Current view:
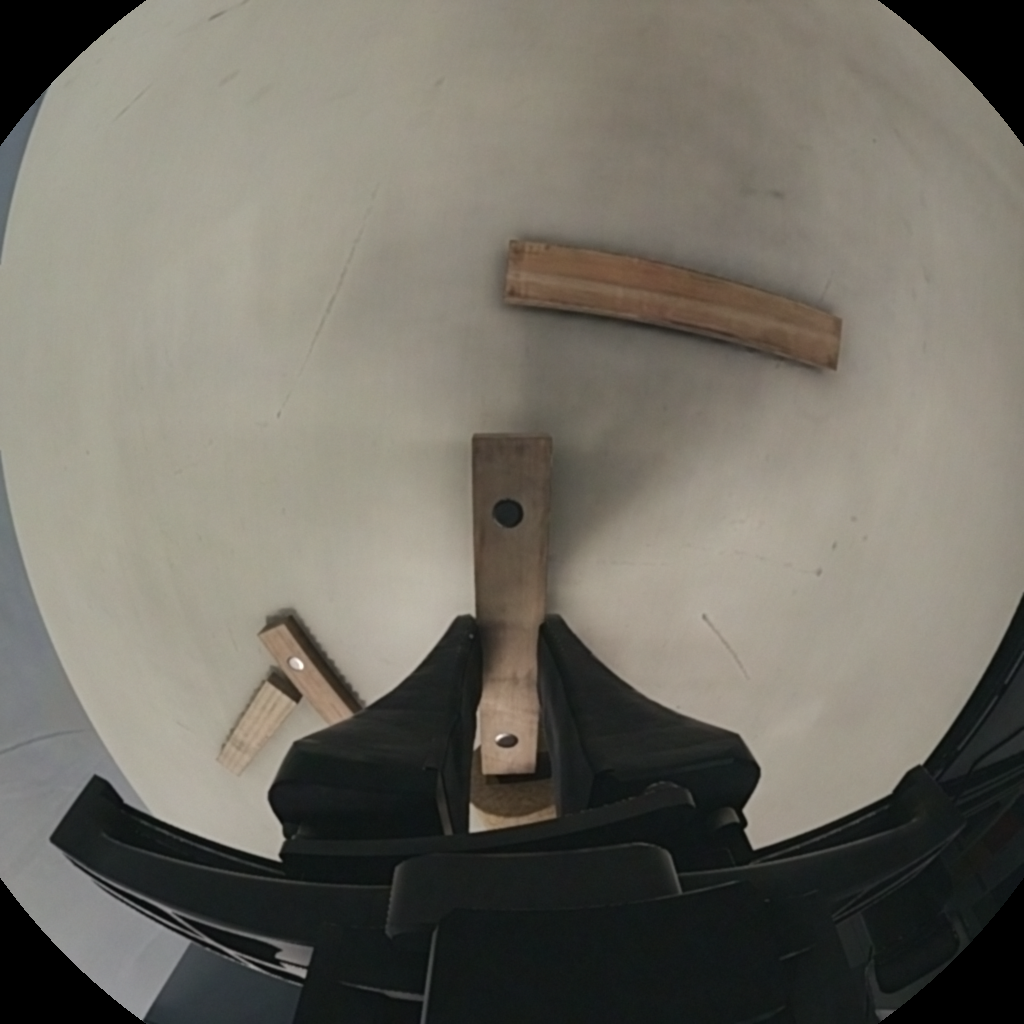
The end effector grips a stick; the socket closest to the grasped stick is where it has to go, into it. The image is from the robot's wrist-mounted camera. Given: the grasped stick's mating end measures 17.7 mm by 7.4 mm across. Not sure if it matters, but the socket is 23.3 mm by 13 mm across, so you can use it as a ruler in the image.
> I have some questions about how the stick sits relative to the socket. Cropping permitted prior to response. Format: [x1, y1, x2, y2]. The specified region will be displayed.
[410, 610, 620, 820]
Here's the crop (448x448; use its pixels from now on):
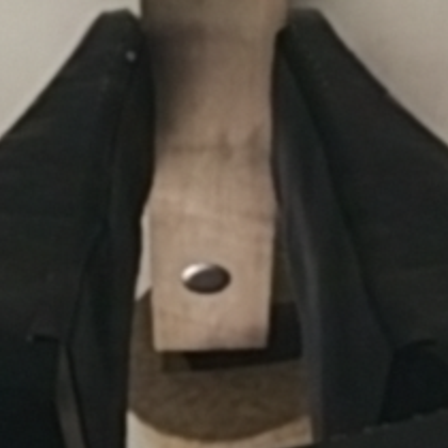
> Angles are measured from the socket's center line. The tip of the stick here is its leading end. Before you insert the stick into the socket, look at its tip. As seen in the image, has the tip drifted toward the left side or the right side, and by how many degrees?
The left side, 13.5 degrees
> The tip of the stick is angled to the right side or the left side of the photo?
It is angled to the left side.
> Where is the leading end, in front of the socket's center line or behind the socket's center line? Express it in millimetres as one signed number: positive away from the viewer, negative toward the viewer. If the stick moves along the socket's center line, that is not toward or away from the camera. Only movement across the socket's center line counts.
-1.5
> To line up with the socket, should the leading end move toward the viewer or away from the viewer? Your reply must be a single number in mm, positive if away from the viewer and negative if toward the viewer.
1.5
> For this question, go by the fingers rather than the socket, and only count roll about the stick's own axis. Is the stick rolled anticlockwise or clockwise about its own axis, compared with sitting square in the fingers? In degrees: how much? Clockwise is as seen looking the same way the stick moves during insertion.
0.3° anticlockwise
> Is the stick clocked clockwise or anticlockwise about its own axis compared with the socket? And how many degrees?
4.4° anticlockwise
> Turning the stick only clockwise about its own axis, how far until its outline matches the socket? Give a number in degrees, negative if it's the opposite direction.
4.4
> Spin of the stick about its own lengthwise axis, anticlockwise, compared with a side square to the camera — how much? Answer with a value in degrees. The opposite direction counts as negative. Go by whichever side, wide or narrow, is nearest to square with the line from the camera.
1.8
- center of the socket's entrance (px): (231, 338)
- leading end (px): (210, 333)
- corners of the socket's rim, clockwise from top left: (166, 316), (300, 300), (302, 360), (160, 374)
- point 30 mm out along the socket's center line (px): (185, 220)
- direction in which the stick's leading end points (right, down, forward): [-0.01, 0.95, 0.31]
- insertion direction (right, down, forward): [0.23, 0.92, 0.31]
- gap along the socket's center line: 5.0 mm
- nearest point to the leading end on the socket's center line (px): (224, 320)
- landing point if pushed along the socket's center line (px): (217, 350)
